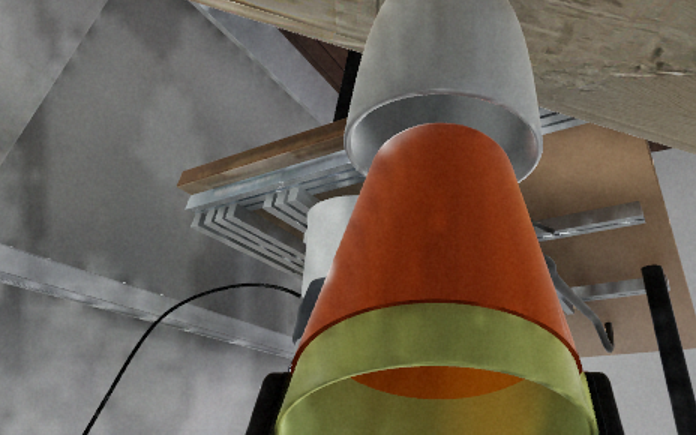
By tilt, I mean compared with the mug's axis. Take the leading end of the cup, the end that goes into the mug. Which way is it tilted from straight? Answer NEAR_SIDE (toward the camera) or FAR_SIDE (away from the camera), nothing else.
FAR_SIDE
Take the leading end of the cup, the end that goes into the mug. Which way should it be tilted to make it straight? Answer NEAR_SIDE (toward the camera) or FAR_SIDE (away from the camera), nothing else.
NEAR_SIDE
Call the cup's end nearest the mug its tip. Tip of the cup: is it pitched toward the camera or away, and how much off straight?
Away, 20°
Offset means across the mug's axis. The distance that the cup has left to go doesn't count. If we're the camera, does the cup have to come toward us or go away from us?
away from us
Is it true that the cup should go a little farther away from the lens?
Yes
